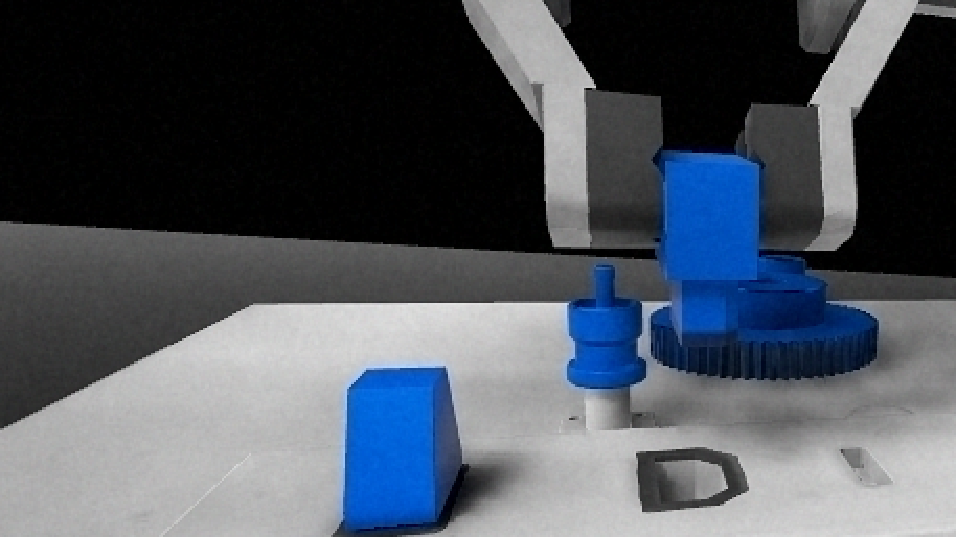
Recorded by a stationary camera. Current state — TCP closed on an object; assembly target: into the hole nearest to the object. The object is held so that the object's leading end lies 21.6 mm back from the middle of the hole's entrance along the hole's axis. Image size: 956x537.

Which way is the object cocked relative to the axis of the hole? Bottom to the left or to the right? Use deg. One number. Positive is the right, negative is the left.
-0.1
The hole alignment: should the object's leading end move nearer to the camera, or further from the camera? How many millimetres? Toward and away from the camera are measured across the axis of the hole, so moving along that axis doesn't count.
Nearer, 4.3 mm
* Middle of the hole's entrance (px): [691, 476]
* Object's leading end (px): [703, 331]
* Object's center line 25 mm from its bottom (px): [703, 164]
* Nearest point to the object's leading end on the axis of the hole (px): [690, 338]
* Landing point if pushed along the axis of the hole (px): [703, 465]
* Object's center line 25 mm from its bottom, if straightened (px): [703, 163]
